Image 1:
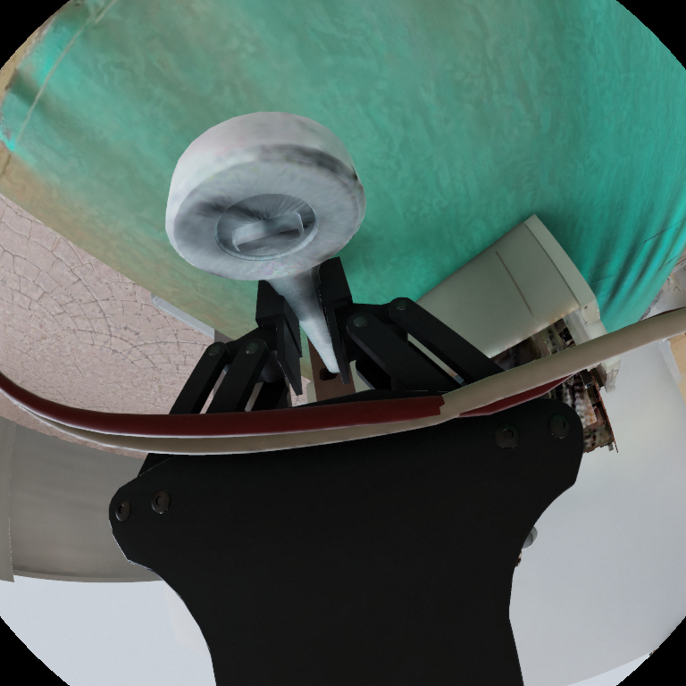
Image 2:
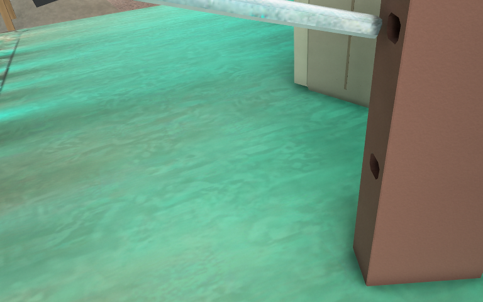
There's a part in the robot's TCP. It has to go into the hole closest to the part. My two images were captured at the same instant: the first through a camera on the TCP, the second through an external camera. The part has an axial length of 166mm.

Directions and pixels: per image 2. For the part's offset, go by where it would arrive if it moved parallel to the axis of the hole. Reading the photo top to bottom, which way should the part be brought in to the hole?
Toward the bottom
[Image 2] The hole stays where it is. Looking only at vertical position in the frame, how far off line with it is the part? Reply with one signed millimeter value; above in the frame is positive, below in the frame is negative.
+0.9 mm
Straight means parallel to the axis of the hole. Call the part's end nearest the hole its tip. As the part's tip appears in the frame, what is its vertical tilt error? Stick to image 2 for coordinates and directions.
Tip tilted down
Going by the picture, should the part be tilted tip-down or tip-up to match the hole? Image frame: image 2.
tip-up
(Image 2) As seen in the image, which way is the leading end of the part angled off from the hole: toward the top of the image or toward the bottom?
bottom
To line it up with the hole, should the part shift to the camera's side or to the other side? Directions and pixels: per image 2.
the camera's side
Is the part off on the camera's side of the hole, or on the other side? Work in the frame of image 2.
the other side
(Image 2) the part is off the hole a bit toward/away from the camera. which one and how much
away, 6.5 mm
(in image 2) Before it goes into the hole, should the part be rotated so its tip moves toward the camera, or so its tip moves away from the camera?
It should be rotated so its tip moves toward the camera.
